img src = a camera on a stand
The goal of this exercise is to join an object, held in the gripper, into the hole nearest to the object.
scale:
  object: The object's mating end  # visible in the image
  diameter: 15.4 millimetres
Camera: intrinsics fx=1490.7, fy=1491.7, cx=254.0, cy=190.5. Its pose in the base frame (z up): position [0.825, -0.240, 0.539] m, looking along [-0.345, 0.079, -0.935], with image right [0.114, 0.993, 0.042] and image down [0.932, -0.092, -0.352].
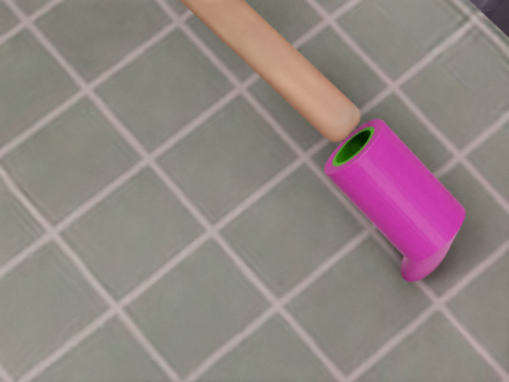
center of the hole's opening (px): (353, 146)
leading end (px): (349, 130)
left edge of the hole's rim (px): (336, 162)
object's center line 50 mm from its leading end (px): (244, 32)
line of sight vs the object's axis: 83°
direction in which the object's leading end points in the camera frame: [0.73, 0.68, 0.11]
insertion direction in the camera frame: [0.67, 0.69, 0.27]
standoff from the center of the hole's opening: 7.1 mm
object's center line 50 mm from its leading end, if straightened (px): (253, 27)
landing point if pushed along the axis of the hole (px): (363, 145)
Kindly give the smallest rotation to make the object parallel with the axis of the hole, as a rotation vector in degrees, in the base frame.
[-7, 7, 0]
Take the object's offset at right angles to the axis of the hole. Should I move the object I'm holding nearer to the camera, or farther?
I should move it farther.
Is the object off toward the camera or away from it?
toward
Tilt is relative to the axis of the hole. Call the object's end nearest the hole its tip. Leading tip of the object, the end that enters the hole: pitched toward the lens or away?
Toward the lens
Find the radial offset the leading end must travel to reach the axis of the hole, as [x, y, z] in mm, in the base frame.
[-2.4, -2.5, -6.6]
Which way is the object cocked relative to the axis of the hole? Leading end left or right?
right
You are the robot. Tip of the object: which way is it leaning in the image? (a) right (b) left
a
